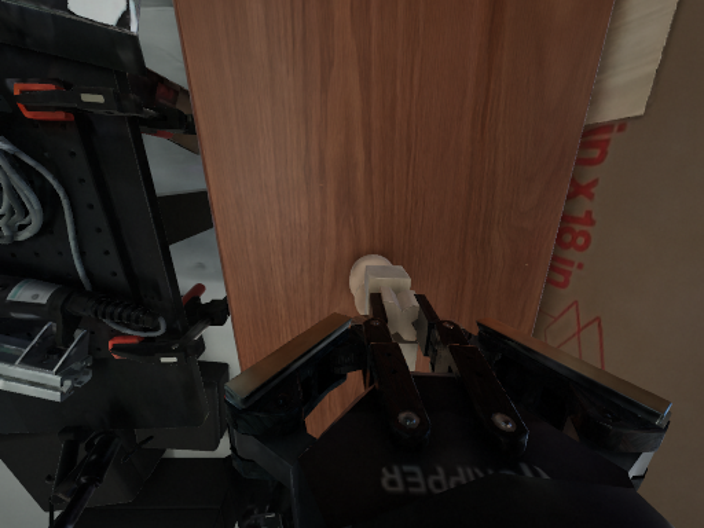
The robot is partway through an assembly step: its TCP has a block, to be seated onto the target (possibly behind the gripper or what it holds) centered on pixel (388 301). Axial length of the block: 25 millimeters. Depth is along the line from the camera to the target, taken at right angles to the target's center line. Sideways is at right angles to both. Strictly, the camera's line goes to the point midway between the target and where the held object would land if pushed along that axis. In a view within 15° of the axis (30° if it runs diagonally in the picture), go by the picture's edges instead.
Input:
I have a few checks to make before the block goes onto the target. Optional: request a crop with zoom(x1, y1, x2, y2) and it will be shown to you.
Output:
zoom(320, 220, 460, 360)
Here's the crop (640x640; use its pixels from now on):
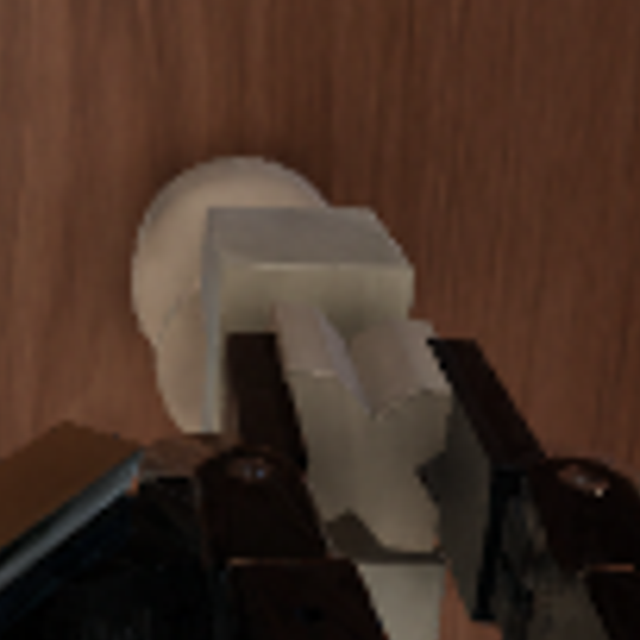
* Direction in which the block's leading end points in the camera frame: [0.02, -0.28, 0.96]
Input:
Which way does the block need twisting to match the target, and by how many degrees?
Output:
Counterclockwise, 6°
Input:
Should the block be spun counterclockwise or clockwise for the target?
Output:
Counterclockwise
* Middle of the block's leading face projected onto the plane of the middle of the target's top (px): (329, 368)
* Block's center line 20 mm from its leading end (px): (356, 446)
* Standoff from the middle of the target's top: 4.8 mm
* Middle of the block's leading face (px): (335, 383)
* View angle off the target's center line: 28 deg
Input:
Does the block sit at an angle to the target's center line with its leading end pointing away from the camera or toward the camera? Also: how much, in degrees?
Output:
Away, 3 deg
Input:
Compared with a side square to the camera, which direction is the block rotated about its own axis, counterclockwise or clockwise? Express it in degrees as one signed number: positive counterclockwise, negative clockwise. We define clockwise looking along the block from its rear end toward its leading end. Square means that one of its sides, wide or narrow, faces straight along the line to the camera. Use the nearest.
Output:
-28
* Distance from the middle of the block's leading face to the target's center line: 2.9 mm
